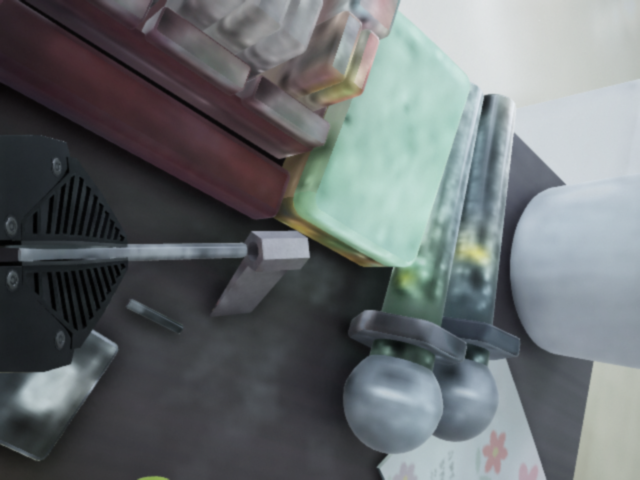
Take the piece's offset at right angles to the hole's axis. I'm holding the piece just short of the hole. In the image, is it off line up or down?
up

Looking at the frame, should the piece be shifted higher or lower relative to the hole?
Lower

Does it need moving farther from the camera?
No.

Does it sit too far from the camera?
Yes.
